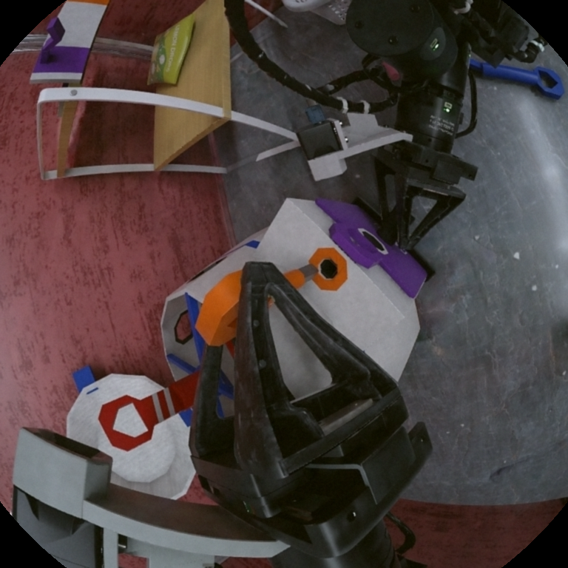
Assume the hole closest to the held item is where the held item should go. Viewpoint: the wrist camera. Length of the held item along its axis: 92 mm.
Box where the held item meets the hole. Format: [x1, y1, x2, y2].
[270, 220, 370, 320]
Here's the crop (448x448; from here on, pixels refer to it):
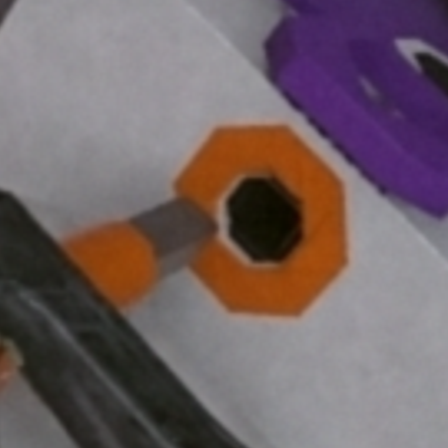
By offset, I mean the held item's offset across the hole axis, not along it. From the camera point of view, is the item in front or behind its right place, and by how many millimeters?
Behind, 2.9 mm
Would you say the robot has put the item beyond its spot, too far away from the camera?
Yes
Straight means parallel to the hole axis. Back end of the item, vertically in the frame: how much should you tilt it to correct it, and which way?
5°, up
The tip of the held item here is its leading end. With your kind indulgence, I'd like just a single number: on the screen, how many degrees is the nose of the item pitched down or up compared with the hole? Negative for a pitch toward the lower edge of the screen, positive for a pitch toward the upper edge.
+5°
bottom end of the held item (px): (198, 224)
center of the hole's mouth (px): (257, 221)
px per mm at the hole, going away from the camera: 5.2
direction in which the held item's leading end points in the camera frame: [0.60, -0.29, 0.75]
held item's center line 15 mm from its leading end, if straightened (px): (144, 241)
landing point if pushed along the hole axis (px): (238, 211)
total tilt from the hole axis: 5°
